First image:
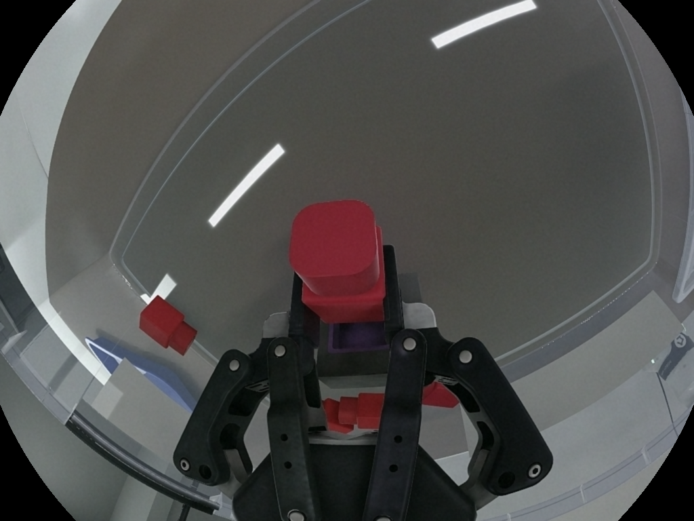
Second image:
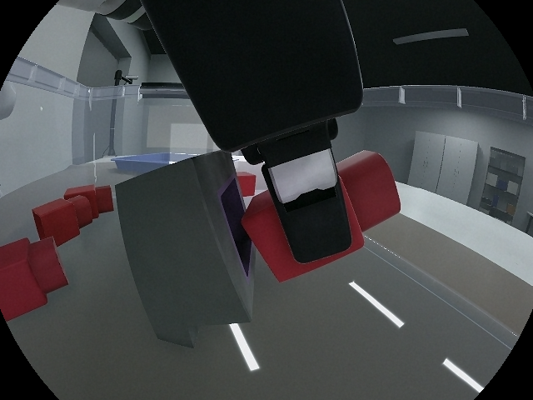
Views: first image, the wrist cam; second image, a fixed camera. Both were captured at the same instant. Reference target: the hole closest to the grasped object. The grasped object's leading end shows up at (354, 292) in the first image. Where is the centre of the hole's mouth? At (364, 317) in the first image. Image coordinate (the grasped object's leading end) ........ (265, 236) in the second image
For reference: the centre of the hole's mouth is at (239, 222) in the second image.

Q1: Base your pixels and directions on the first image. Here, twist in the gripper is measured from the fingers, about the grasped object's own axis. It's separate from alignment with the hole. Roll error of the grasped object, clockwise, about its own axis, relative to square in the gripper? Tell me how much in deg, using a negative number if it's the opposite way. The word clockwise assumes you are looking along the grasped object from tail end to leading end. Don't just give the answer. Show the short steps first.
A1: Across its leading end, its midline runs from (324, 294) to (385, 290)
Square in the fingers, that would run from (324, 295) to (385, 289)
So it's rolled about 2° clockwise
Answer: 2

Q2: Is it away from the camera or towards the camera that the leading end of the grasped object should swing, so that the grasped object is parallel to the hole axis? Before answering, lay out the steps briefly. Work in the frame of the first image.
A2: If it were straight, the grasped object would be seen about 36° from end-on
It's seen about 20° from end-on
Its tail end leans 36 - 20 = 16° towards the camera, so its leading end points away from the camera
Answer: towards

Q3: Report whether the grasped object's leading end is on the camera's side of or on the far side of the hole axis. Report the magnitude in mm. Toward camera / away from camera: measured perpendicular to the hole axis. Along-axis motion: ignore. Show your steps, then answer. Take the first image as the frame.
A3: The first image: leading end at (354, 292), hole at (364, 317)
The second image: leading end at (265, 236), hole at (239, 222)
Let g be the gap along the axis, d the offset away from the first image's camera, and s the offset to the right in the first image
s ≈ 0.0 mm
In the first image it looks 13.7 mm out along the axis: 0.5 g + 0.86 d = 13.7
In the second image it looks 9.6 mm out along the axis: 0.98 g + 0.13 d - 0.16 s = 9.6
Solving: g = 8.3 mm, d = 11.1 mm
Answer: far side, 11.1 mm
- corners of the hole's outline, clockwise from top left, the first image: (335, 294), (393, 287), (398, 343), (332, 349)
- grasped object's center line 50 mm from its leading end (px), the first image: (336, 246)
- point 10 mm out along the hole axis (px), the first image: (360, 307)
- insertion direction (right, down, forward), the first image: [0.24, 0.64, 0.73]
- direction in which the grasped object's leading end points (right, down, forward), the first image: [0.16, 0.43, 0.89]
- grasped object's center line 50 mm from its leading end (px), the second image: (367, 187)
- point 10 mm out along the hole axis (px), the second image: (263, 217)
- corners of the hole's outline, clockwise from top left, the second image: (234, 177), (252, 238), (247, 278), (220, 197)
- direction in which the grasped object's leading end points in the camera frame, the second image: [-0.88, 0.44, 0.21]
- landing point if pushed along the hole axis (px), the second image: (247, 240)
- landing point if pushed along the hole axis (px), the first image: (358, 301)
